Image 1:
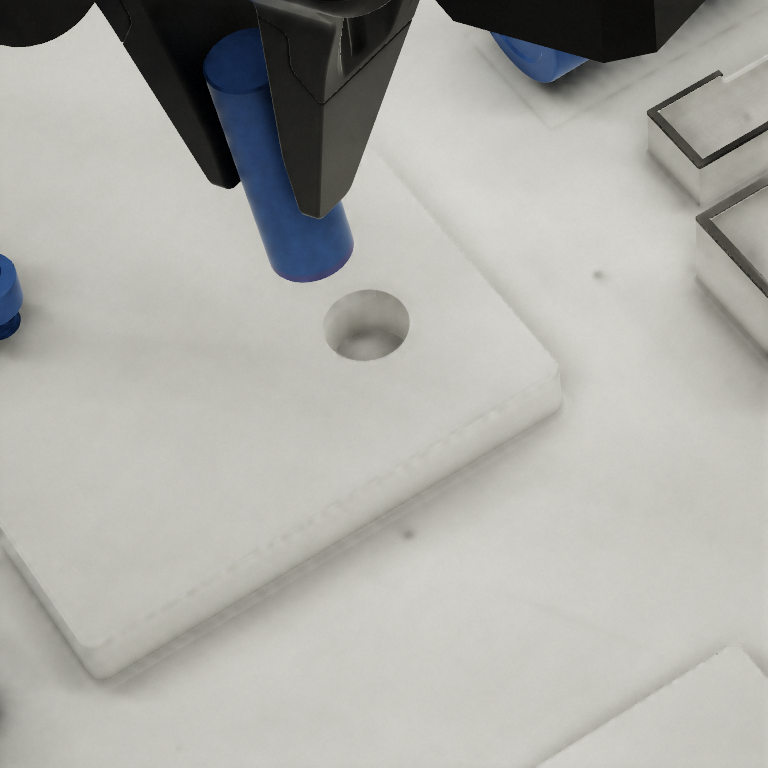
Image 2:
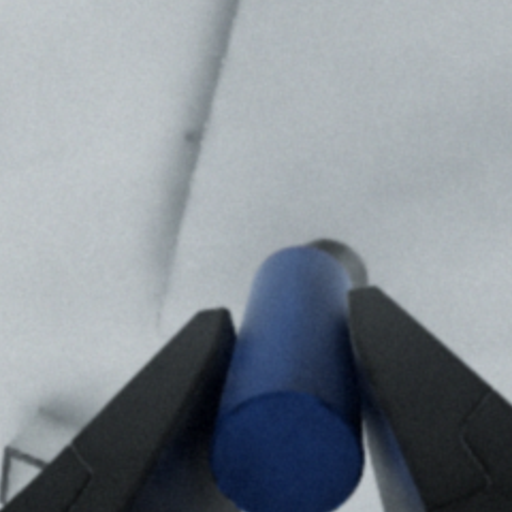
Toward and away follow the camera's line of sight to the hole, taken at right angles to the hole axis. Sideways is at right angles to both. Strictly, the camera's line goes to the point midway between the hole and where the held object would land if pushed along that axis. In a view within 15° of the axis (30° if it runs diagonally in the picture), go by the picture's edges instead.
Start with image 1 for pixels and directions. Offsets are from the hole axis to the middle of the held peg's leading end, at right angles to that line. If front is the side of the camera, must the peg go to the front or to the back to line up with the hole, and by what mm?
To the back, 5.7 mm.
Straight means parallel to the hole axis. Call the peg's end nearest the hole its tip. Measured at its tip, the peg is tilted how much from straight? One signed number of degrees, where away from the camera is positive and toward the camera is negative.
-6.2°
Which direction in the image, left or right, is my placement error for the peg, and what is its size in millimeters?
Left, 7.7 mm
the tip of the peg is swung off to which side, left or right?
right
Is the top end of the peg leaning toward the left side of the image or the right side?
Left side
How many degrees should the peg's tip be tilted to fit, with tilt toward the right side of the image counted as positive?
-6.1°
